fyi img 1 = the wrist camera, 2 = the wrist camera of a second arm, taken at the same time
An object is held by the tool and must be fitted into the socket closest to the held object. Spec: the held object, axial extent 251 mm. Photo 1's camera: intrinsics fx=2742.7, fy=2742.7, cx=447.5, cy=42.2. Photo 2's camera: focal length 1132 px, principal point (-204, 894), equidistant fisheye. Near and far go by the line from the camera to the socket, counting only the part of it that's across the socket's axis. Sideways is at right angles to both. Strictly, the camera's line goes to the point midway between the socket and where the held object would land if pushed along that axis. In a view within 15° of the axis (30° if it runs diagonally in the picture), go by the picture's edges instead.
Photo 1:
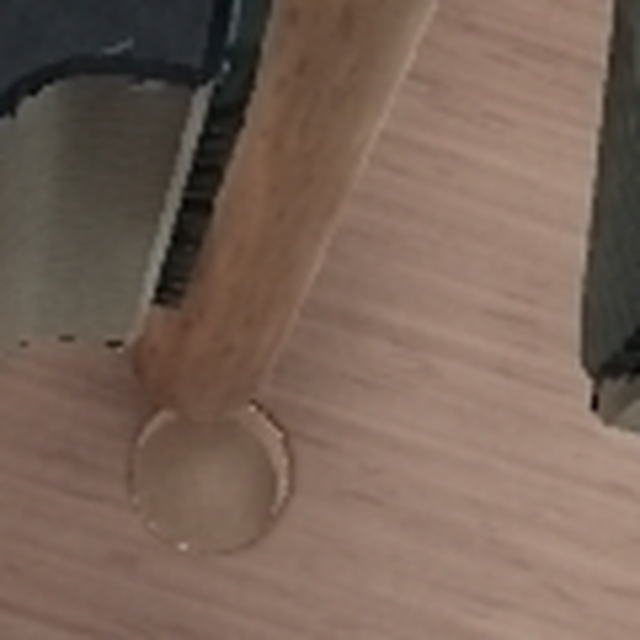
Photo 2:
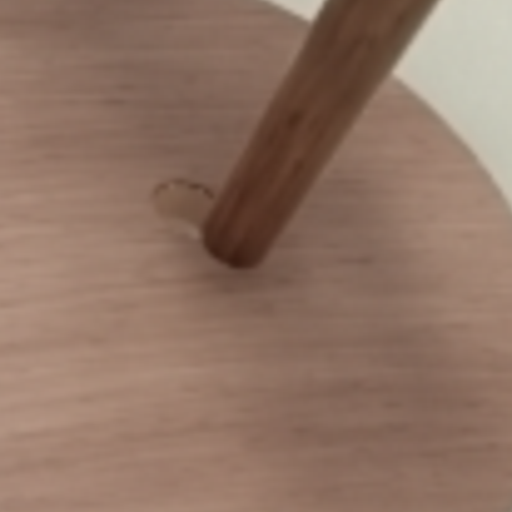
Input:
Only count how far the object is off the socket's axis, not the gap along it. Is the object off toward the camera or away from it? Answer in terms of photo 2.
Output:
toward

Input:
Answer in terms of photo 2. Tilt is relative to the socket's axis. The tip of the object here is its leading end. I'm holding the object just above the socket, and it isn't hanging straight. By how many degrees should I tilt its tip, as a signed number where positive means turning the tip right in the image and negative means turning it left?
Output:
2.9°

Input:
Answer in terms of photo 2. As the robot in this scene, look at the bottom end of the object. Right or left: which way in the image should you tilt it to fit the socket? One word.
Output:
right

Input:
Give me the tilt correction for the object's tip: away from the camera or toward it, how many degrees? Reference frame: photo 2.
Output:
Toward the camera, 3.6°

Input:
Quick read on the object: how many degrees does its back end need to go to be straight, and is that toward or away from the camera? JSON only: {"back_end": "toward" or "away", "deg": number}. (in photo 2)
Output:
{"back_end": "away", "deg": 3.6}
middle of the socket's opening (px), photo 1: (211, 470)
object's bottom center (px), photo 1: (201, 348)
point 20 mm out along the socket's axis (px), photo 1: (229, 431)
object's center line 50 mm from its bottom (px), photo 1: (271, 147)
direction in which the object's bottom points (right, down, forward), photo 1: [-0.17, 0.36, 0.92]
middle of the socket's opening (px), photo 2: (190, 208)
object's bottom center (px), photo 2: (233, 241)
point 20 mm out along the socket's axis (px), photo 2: (223, 130)
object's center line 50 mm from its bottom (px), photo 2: (350, 48)
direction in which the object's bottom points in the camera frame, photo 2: [0.01, 0.03, 1.00]
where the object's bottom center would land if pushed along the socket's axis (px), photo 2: (230, 247)
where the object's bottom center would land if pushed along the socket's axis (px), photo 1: (199, 352)
